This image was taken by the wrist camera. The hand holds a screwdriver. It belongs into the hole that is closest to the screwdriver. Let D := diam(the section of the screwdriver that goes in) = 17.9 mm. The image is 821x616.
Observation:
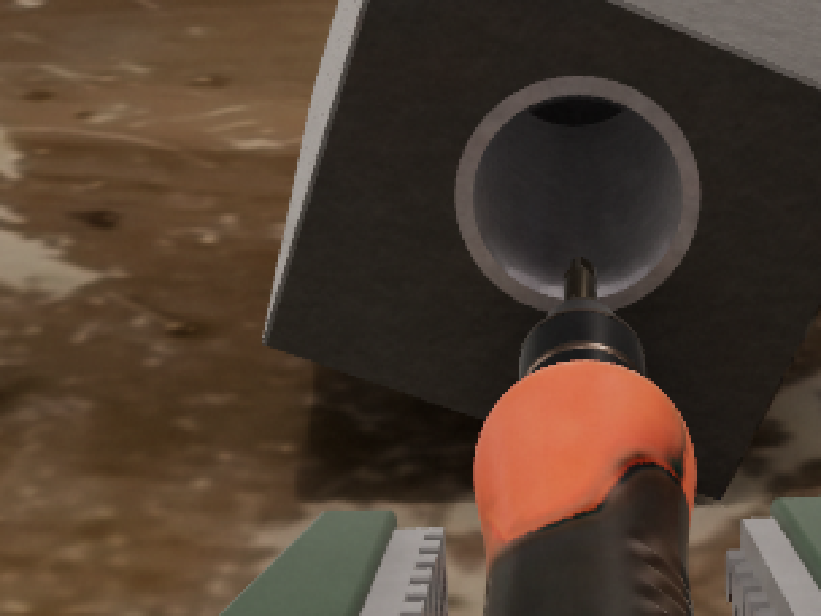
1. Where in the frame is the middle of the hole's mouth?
(577, 201)
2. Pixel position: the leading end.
(579, 259)
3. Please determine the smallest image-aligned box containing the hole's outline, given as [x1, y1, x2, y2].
[473, 95, 682, 299]
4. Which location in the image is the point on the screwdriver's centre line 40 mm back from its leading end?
(586, 513)
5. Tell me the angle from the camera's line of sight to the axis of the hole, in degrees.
25.3°
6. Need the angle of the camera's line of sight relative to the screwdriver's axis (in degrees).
28.0°
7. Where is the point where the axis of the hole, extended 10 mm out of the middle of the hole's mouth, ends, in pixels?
(578, 253)
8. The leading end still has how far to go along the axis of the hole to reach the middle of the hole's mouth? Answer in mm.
2.9 mm
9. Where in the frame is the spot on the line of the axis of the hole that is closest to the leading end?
(578, 215)
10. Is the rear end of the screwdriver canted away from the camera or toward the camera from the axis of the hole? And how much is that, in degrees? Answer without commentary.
Away, 1.1°
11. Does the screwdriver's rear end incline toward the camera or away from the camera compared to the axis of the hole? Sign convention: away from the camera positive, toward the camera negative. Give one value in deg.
1.1
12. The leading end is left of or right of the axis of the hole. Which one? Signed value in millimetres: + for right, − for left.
0.0
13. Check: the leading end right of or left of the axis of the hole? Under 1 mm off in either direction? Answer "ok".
ok
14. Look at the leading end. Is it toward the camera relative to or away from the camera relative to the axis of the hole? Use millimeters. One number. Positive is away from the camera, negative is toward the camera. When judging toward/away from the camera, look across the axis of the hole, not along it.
4.2
